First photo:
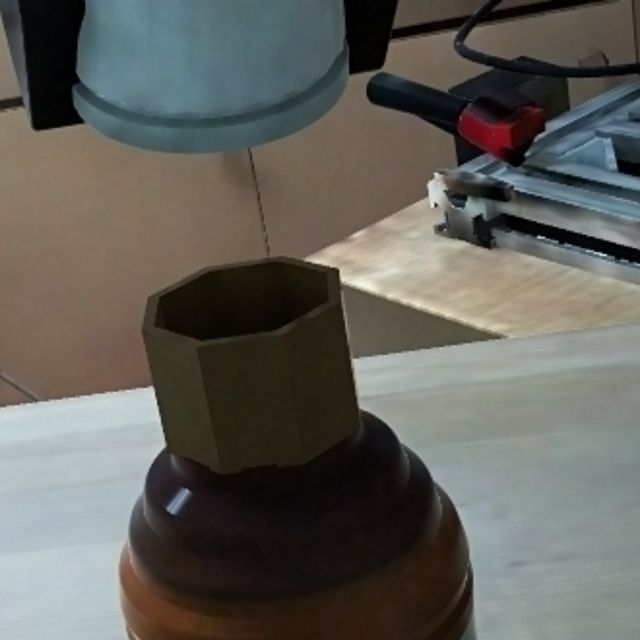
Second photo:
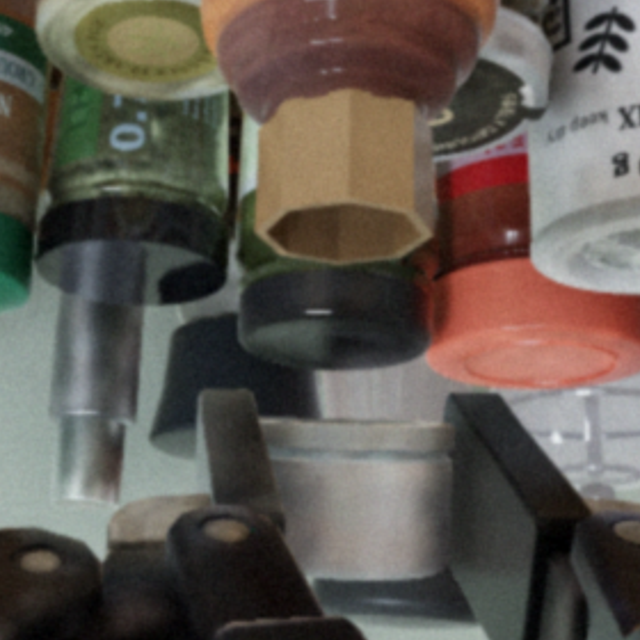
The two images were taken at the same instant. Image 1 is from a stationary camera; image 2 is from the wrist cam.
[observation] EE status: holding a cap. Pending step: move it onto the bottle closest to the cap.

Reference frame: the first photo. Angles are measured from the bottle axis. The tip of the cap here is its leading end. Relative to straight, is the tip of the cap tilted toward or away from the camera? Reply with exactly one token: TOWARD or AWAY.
AWAY

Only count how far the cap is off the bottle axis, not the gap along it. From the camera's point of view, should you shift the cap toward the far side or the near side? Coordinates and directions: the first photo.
The far side

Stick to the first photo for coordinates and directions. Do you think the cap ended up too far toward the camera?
Yes

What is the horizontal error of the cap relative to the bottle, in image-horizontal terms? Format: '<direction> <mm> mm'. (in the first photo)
right 0.8 mm

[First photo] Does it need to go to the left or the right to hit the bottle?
left

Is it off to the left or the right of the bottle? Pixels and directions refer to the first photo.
right

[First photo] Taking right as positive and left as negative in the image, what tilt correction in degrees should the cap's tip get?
6°

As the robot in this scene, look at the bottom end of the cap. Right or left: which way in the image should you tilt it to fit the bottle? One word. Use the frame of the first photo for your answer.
right
